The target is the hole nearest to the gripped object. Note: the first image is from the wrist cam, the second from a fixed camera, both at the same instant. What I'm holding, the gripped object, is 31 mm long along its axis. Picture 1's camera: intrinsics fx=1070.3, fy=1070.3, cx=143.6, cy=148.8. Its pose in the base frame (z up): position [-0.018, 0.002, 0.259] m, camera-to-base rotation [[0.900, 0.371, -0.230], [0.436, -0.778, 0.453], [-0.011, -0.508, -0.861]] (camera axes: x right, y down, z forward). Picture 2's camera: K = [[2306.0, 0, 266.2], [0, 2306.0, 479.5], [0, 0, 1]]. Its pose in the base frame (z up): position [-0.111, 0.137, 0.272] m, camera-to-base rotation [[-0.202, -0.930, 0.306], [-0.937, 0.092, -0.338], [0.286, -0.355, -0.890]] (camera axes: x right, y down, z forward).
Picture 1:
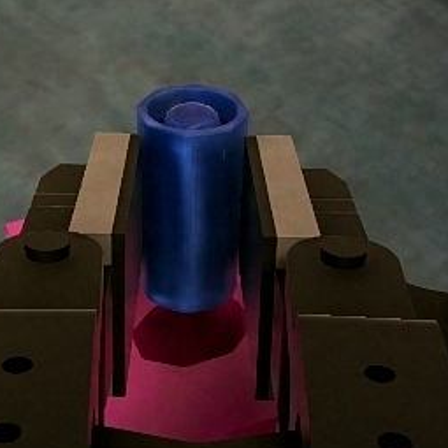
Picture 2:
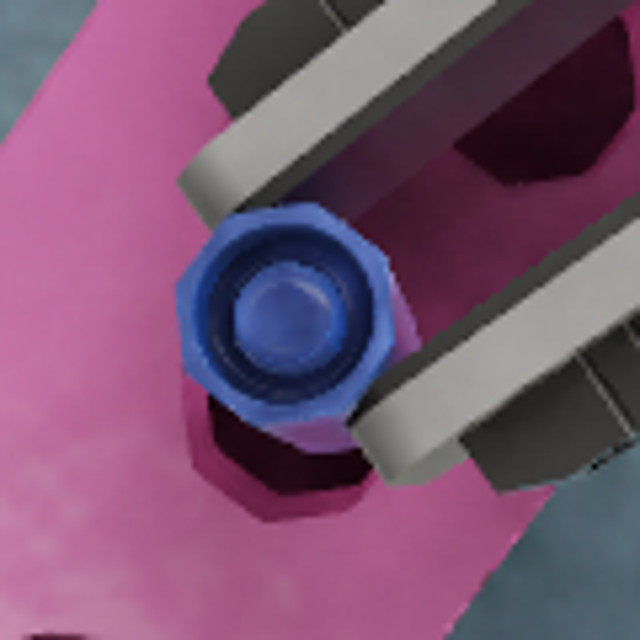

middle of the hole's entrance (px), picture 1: [191, 328]
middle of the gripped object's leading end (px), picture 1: [188, 283]
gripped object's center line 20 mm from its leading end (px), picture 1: [191, 174]
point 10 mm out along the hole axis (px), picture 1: [181, 278]
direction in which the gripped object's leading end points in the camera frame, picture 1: [0.00, 0.87, 0.48]
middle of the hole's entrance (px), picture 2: [291, 412]
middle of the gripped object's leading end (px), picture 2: [332, 363]
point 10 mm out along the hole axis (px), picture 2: [282, 423]
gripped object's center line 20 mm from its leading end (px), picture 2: [302, 332]
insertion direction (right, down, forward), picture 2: [0.09, -0.12, 0.99]
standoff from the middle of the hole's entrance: 13.2 mm
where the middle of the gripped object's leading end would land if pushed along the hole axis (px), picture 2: [340, 352]
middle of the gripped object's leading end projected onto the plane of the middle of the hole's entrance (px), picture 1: [201, 351]
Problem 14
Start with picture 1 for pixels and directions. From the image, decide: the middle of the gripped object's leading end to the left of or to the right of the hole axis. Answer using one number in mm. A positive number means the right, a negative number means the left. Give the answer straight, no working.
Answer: 1.0
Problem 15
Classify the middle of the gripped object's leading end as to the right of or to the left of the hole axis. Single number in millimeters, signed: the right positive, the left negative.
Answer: 1.0
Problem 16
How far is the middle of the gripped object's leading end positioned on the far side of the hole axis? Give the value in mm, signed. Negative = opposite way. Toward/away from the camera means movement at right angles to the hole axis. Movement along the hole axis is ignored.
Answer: -7.0
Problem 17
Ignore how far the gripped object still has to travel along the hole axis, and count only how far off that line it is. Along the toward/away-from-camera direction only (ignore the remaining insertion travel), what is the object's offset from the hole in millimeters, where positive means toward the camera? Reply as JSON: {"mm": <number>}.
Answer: {"mm": 7.0}
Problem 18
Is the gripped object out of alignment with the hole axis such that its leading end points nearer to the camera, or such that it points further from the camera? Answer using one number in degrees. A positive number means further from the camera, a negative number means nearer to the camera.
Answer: 4.9
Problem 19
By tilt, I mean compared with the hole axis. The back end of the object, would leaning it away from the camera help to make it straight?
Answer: Yes
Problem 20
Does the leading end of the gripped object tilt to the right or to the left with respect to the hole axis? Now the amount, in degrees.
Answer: 10.3 degrees left
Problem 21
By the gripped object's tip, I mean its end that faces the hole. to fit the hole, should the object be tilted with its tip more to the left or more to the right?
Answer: right
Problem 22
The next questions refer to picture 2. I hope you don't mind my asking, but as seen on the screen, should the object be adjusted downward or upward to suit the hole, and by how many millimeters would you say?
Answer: Downward, 5.5 mm
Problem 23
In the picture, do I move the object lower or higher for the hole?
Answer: Move it lower in the picture.
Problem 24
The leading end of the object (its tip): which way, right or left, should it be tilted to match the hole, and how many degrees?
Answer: Left, 3.4°
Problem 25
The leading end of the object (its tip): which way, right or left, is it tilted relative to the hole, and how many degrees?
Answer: Right, 3.4°
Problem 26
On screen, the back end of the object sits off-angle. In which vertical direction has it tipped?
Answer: Up
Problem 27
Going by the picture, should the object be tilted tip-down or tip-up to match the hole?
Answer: tip-up
